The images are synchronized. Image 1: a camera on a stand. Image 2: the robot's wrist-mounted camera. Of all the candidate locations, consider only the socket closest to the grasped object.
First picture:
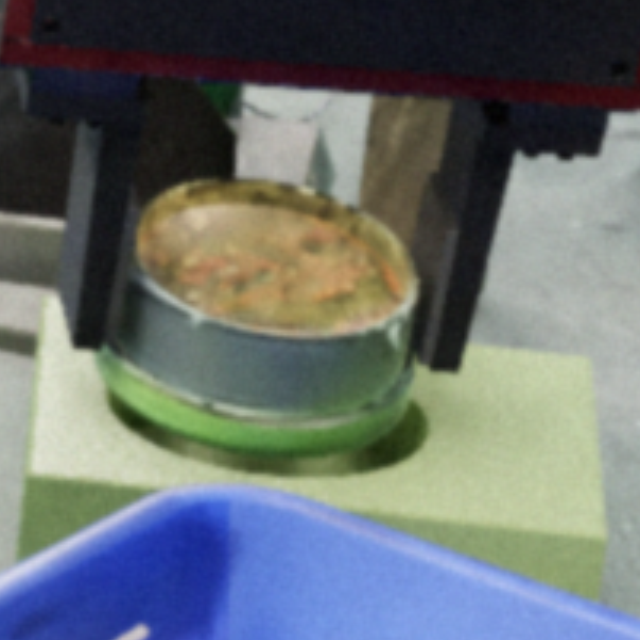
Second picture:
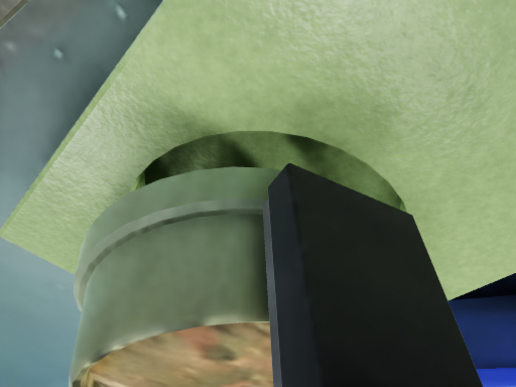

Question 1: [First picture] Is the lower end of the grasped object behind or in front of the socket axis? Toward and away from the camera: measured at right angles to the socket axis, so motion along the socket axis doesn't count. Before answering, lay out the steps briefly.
The first picture: leading end at (250, 370), socket at (267, 410)
The second picture: leading end at (234, 268), socket at (264, 247)
Let g be the gap along the axis, d the offset away from the first picture's camera, and s the offset to the right in the first picture
s ≈ -5.1 mm
In the first picture it looks 8.4 mm out along the axis: 0.92 g + 0.39 d = 8.4
In the second picture it looks -6.9 mm across the axis (right is positive): -0.77 d + 0.64 s = -6.9
Solving: g = 7.1 mm, d = 4.7 mm
Answer: Behind
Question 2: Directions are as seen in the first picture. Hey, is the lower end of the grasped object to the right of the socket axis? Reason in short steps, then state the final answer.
Leading end at (250, 370), socket at (267, 410)
Gap along the axis ≈ 7.2 mm
Pushed straight in, it lands at (246, 399)
Its miss has a component of 22.3 px to the left
Scale that way ≈ 4.37 px/mm
Offset = 22.3 / 4.37 = 5.1 mm
Answer: No
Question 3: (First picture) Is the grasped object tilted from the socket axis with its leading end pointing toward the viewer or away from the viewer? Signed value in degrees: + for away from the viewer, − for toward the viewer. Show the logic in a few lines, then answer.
If it were straight, the grasped object would be seen about 67° from end-on
It's seen about 57° from end-on
Its rear end leans 67 - 57 = 10° toward the viewer, so its leading end points away from the viewer
Answer: +10
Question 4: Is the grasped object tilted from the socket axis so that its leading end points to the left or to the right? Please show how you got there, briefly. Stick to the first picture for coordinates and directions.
Leading end at (250, 370)
30 mm back along its center line: (272, 261)
If it were straight, that would be at (265, 249)
The difference has a component of 8.6 px to the right
At about 4.4 px/mm, that's 8.6 / 4.4 = 2.0 mm
Its rear end leans asin(2.0 / 30) = 4° that way, so its leading end points to the left
Answer: Left
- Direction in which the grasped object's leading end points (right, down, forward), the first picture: [-0.20, 0.83, 0.51]
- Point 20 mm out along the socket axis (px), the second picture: (256, 314)
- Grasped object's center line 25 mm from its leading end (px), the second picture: (238, 366)
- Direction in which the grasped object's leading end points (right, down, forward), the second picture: [-0.07, -0.73, 0.68]
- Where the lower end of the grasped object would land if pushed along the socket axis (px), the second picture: (238, 246)
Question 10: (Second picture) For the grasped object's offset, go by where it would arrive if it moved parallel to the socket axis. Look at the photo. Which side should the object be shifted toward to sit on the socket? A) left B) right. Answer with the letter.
B
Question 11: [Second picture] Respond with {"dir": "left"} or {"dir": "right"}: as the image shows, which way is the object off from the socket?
{"dir": "left"}
